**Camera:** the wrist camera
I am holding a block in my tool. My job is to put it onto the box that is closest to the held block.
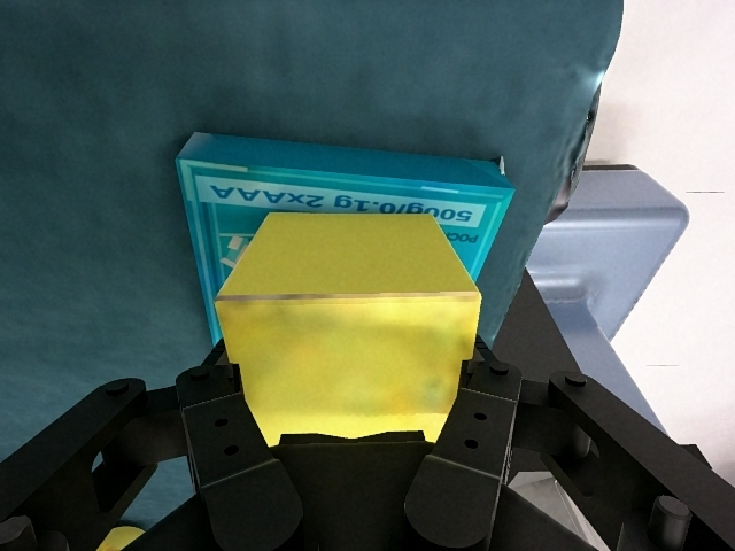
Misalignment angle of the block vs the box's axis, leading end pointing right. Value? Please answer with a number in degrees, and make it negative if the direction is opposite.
1

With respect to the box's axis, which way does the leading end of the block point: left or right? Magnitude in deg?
1° right

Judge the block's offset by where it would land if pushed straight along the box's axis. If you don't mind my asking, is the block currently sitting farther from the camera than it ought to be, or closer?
closer

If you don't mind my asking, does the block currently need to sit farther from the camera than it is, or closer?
farther

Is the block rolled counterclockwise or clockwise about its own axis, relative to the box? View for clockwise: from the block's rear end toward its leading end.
Counterclockwise

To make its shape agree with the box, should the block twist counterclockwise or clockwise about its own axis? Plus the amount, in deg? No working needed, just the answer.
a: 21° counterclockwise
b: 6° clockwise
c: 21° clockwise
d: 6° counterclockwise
b

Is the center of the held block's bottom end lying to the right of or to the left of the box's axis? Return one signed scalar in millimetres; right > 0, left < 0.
7

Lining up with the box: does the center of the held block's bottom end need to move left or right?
Left

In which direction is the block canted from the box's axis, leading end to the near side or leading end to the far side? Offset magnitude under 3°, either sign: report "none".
Far side

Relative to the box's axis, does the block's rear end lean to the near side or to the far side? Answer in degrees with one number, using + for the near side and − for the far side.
15

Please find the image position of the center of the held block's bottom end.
[351, 283]

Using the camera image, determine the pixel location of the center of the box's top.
[337, 311]

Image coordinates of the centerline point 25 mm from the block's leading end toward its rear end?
[351, 312]

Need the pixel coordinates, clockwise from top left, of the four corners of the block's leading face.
[267, 212], [432, 211], [420, 342], [281, 345]

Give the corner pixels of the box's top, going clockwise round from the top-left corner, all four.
[173, 154], [516, 188], [427, 397], [222, 391]

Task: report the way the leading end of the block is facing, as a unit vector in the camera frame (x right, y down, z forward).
[-0.04, -0.46, 0.89]

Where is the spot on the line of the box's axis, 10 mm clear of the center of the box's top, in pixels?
[337, 325]

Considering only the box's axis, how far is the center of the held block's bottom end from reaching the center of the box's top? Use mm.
11 mm

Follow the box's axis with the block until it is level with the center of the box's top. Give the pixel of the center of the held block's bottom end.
[350, 268]
